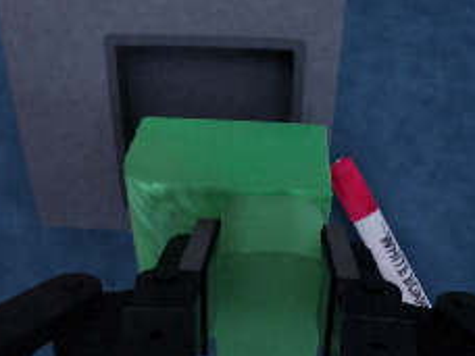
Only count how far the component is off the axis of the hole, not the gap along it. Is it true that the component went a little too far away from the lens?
Yes
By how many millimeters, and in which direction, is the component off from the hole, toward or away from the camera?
12.2 mm away from the camera
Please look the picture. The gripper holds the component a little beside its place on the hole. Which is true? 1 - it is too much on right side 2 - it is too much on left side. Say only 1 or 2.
1
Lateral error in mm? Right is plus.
13.9 mm
